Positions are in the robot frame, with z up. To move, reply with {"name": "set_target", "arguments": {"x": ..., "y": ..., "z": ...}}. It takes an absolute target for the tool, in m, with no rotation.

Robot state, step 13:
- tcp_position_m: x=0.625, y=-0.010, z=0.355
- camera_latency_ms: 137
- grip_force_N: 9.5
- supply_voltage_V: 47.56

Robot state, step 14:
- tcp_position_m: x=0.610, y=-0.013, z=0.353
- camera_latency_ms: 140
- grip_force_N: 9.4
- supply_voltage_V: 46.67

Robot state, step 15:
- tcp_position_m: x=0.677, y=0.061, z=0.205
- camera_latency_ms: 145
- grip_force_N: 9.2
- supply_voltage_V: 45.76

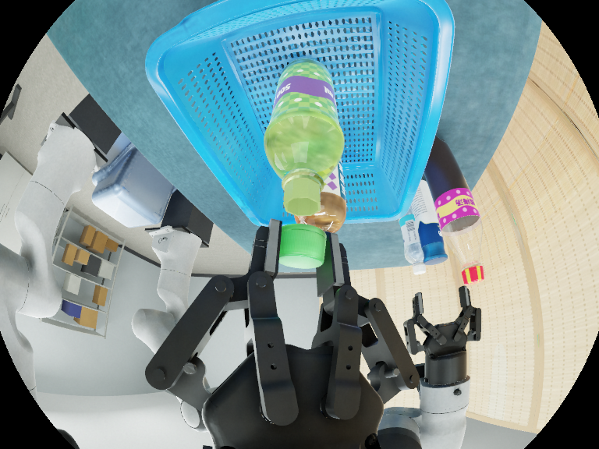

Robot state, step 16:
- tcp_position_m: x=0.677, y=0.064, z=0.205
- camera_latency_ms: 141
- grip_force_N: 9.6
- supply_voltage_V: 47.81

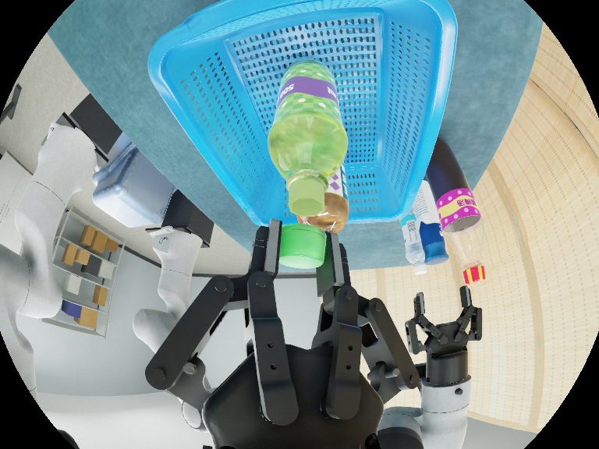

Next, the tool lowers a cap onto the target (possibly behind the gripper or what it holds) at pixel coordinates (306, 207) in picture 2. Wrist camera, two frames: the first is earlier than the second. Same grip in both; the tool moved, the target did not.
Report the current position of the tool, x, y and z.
x=0.677, y=0.064, z=0.205

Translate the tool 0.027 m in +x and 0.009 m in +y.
{"name": "set_target", "arguments": {"x": 0.704, "y": 0.073, "z": 0.205}}

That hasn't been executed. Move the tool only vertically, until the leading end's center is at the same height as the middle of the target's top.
{"name": "set_target", "arguments": {"x": 0.677, "y": 0.064, "z": 0.186}}
